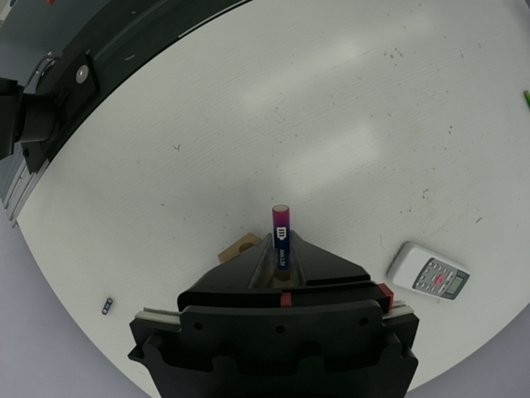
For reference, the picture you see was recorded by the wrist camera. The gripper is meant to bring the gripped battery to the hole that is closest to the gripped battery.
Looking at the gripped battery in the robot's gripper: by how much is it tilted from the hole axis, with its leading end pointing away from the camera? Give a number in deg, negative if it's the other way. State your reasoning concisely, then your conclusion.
If it were straight, the gripped battery would be seen about 38° from end-on
It's seen about 49° from end-on
Its tail end leans 49 - 38 = 11° farther from the camera, so its leading end points closer to the camera
Answer: -11
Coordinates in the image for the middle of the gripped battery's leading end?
x=283, y=267
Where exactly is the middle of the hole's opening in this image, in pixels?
x=283, y=273
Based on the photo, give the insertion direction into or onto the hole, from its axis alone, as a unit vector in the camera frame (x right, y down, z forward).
[0.07, 0.82, 0.56]
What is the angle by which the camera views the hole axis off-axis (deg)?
37 degrees
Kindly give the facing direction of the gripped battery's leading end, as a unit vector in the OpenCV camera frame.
[0.08, 0.91, 0.41]
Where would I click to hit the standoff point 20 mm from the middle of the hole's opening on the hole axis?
x=283, y=253
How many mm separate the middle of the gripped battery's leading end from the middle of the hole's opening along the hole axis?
4.1 mm
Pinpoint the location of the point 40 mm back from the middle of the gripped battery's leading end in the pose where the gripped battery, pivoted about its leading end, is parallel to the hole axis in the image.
x=282, y=222
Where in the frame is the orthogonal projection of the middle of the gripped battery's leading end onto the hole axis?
x=283, y=269
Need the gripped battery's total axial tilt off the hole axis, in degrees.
10 degrees
